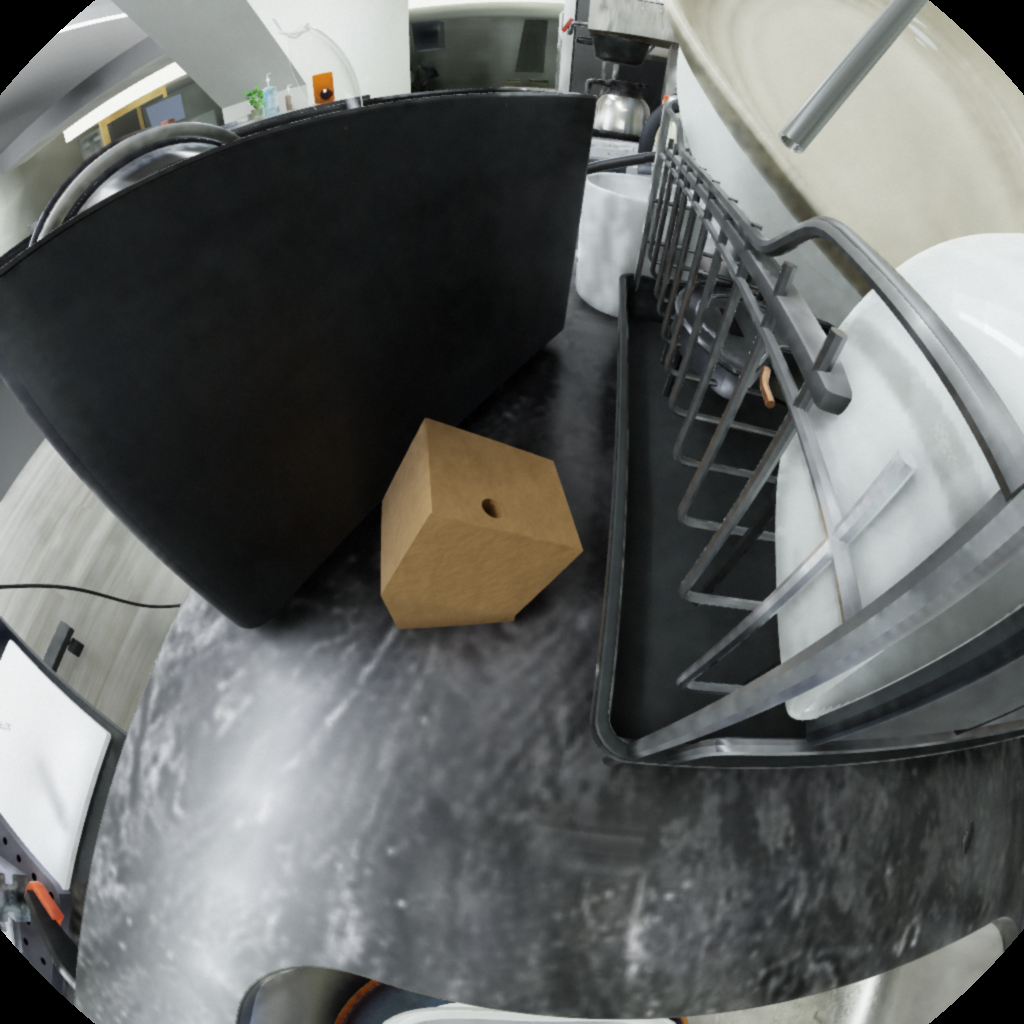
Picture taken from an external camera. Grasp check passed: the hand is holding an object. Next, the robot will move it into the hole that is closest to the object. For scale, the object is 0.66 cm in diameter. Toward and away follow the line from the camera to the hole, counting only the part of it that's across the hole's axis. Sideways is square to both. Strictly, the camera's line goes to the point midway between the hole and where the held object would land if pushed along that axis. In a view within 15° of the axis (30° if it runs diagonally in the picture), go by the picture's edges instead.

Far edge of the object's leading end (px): (786, 147)
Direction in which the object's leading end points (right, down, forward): [-0.53, 0.64, 0.56]
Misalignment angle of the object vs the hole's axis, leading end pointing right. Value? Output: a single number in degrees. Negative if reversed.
-1
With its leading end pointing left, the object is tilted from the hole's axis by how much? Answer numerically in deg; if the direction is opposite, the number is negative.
1
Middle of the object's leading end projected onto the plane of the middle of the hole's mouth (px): (500, 509)
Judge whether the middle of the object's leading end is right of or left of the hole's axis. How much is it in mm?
2.0 mm right
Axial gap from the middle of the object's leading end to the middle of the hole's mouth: 123.2 mm
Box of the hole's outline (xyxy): [481, 498, 504, 518]
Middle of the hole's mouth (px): (493, 508)
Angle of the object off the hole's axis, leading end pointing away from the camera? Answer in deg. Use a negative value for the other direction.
-2
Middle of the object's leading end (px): (790, 143)
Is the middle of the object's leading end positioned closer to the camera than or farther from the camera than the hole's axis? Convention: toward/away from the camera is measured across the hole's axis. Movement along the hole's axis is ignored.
Farther
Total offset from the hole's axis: 2.7 mm
